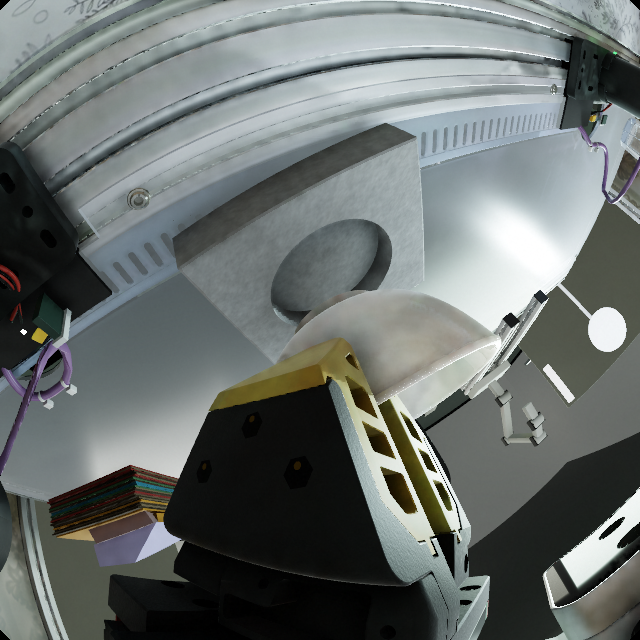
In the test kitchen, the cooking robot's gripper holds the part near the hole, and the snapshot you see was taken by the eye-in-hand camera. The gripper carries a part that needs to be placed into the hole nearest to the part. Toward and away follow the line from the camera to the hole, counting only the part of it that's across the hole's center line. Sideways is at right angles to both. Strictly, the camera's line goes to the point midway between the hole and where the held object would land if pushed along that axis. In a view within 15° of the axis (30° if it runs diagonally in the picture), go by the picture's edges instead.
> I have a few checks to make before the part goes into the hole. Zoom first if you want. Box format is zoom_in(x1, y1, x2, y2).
zoom_in(120, 100, 470, 450)
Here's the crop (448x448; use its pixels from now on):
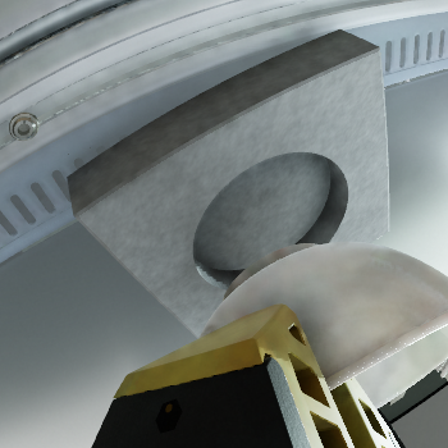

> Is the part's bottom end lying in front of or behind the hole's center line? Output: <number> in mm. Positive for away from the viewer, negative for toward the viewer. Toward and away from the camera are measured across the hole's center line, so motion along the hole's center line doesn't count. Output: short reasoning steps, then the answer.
Leading end at (277, 285), hole at (276, 229)
Gap along the axis ≈ 35.5 mm
Pushed straight in, it lands at (241, 231)
Its miss has a component of 19.1 px toward the viewer
Scale that way ≈ 1.36 px/mm
Offset = 19.1 / 1.36 = 14.0 mm
Final answer: -14.0

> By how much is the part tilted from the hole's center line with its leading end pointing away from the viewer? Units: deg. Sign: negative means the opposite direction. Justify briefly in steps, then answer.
If it were straight, the part would be seen about 58° from end-on
It's seen about 63° from end-on
Its back end leans 63 - 58 = 5° away from the viewer, so its leading end points toward the viewer
Final answer: -5

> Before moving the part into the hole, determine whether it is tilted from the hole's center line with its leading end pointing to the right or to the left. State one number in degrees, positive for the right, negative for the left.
3

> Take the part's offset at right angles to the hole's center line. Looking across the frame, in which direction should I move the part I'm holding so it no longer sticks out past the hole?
To the right.

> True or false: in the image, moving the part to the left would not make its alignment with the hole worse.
False
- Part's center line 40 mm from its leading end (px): (326, 368)
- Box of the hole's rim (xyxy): [192, 152, 347, 291]
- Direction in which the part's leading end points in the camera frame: [-0.42, -0.76, 0.49]
